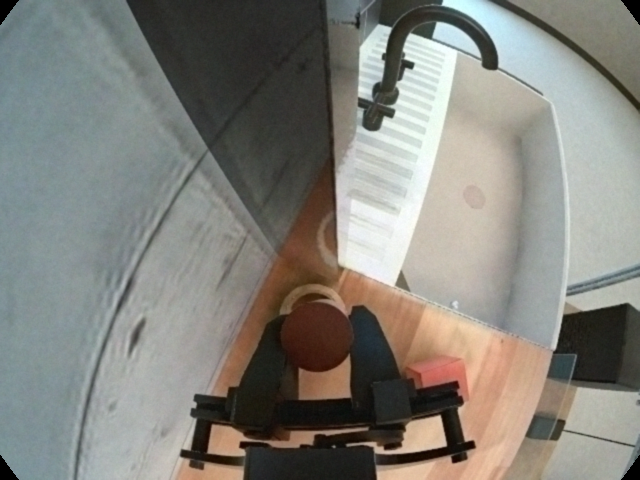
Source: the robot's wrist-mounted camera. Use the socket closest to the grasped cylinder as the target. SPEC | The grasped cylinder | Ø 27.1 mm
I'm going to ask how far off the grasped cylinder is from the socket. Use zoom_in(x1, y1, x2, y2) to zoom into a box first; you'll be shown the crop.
zoom_in(270, 270, 410, 410)
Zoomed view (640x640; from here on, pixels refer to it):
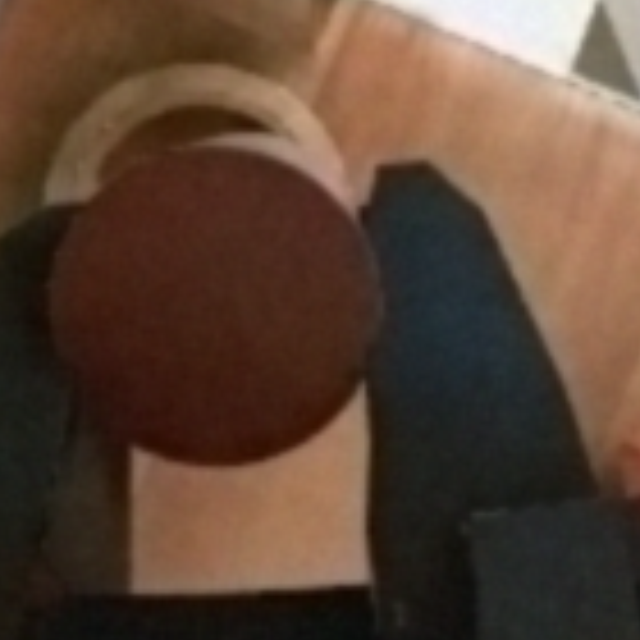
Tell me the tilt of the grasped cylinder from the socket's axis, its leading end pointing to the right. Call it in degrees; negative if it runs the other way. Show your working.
Leading end at (248, 242)
50 mm back along its center line: (213, 309)
If it were straight, that would be at (246, 241)
The difference has a component of 33.3 px to the left
At about 12.37 px/mm, that's 33.3 / 12.37 = 2.7 mm
Its back end leans asin(2.7 / 50) = 3° that way, so its leading end points to the right
Answer: 3
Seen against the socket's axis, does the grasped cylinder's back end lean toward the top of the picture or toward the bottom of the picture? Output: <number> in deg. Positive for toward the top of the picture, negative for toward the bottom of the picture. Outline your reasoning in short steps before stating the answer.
Leading end at (248, 242)
50 mm back along its center line: (213, 309)
If it were straight, that would be at (246, 241)
The difference has a component of 67.9 px toward the bottom of the picture
At about 12.13 px/mm, that's 67.9 / 12.13 = 5.6 mm
Its back end leans asin(5.6 / 50) = 6° that way, so its leading end points toward the top of the picture
Answer: -6
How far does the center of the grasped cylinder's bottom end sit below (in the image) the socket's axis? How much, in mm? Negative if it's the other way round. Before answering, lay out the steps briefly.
Leading end at (248, 242), socket at (196, 215)
Gap along the axis ≈ 9.6 mm
Pushed straight in, it lands at (248, 242)
Its miss has a component of 27.3 px toward the bottom of the picture
Scale that way ≈ 7.61 px/mm
Offset = 27.3 / 7.61 = 3.6 mm
Answer: 3.6
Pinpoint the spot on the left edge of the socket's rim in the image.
(70, 213)
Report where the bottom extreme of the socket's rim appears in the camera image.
(195, 340)
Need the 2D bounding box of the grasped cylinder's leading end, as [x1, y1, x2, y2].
[137, 132, 360, 350]
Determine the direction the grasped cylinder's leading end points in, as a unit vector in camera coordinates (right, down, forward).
[0.07, 0.20, 0.98]
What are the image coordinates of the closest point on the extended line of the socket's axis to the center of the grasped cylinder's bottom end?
(192, 213)
